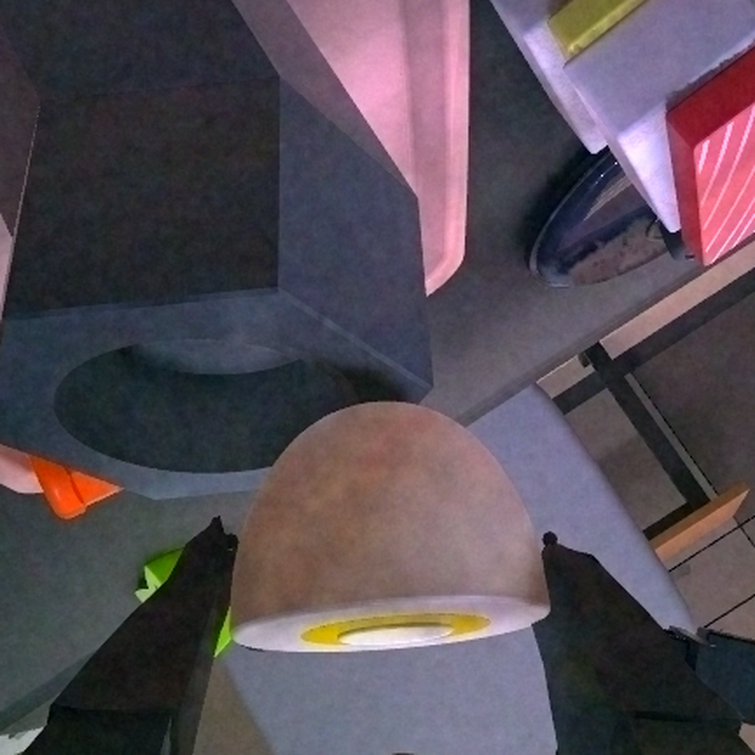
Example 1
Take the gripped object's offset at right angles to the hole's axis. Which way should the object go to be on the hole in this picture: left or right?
left
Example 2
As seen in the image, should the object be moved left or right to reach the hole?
Left
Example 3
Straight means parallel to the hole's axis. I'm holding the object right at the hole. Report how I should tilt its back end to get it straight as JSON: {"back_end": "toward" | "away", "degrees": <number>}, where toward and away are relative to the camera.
{"back_end": "toward", "degrees": 8}
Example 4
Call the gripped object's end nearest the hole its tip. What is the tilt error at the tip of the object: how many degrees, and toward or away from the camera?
8° toward the camera
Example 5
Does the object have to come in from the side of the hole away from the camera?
No
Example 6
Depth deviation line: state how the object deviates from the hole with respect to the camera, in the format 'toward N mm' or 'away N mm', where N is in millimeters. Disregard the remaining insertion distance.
toward 7.2 mm
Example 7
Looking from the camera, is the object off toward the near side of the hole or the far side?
Near side
